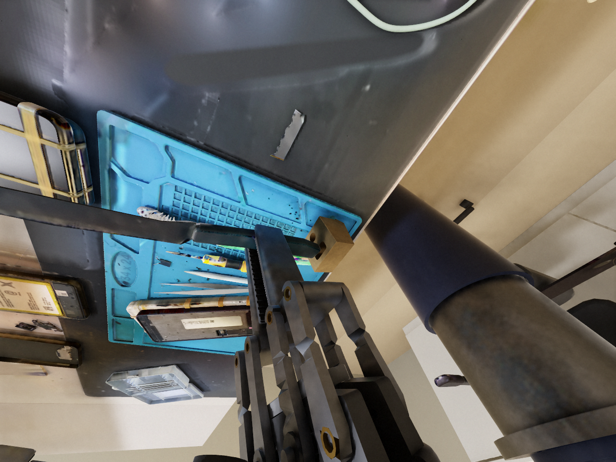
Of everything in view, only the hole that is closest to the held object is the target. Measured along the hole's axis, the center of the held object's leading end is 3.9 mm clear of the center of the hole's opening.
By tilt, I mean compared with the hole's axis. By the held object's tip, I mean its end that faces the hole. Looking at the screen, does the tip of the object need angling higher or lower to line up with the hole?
Higher
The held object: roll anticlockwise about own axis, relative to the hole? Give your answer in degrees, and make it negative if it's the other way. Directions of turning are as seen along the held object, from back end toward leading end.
-2
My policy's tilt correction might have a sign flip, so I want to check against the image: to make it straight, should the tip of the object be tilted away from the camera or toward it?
The tip should be tilted away from the camera.
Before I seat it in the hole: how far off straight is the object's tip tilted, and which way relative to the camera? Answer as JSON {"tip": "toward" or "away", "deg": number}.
{"tip": "toward", "deg": 2}
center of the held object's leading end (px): (317, 250)
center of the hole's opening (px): (319, 250)
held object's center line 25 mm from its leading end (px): (295, 246)
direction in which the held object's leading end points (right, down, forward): [0.83, 0.19, 0.53]
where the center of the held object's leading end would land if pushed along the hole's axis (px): (321, 250)
